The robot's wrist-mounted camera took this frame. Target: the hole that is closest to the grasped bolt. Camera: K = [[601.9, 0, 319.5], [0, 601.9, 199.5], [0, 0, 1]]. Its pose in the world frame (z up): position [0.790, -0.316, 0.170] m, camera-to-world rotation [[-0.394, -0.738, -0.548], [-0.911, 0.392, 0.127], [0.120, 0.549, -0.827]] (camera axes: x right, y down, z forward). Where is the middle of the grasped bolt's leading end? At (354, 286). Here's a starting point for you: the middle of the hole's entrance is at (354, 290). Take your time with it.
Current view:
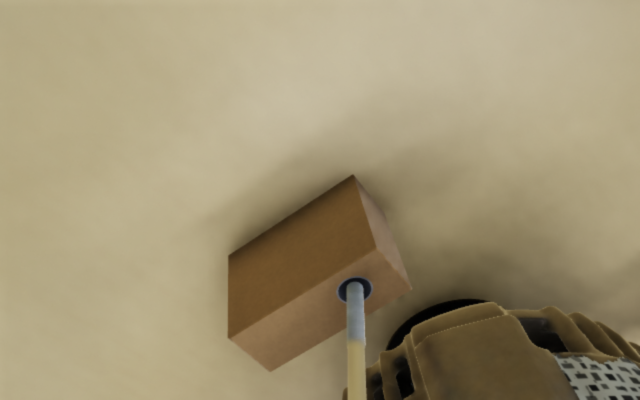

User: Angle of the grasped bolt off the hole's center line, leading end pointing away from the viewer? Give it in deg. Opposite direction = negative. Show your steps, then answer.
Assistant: Leading end at (354, 286)
30 mm back along its center line: (356, 362)
If it were straight, that would be at (375, 367)
The difference has a component of 8.1 px toward the viewer
At about 2.71 px/mm, that's 8.1 / 2.71 = 3.0 mm
Its rear end leans asin(3.0 / 30) = 6° that way, so its leading end points away from the viewer
Answer: +6

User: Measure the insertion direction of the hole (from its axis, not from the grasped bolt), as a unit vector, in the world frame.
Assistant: [0.00, 0.00, -1.00]

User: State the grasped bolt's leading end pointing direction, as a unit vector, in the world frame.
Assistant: [-0.12, -0.12, -0.99]

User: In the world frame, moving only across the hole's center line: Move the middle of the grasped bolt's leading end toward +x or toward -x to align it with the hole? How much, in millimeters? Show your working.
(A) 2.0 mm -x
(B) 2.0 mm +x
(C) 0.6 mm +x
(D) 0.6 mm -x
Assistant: Move to the right ≈ -0.2 mm, along [-0.19, -0.98, 0.00]
Move away from the viewer ≈ 2.1 mm, along [-0.98, 0.19, 0.00]
x: -0.2 × -0.19 + 2.1 × -0.98 = -2.0 mm
Answer: A

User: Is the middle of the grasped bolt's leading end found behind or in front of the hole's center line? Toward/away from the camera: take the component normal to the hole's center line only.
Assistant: In front

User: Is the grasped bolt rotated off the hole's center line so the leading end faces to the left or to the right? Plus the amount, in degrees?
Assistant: 8 degrees right

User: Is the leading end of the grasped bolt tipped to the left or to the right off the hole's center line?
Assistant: Right

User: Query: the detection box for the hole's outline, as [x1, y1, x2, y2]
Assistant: [338, 277, 371, 302]

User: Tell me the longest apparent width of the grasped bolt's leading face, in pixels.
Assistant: 17

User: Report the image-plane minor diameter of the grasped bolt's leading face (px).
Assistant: 13

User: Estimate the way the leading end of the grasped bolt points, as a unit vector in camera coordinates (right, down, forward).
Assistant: [0.04, -0.49, 0.87]

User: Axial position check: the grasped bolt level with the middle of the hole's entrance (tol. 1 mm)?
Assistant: Yes

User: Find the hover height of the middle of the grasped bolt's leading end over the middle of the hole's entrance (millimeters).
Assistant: 0.8

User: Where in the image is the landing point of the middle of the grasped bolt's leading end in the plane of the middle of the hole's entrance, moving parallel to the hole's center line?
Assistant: (354, 285)

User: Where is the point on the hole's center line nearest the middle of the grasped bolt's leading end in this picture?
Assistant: (355, 292)

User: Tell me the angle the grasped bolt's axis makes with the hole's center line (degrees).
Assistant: 10
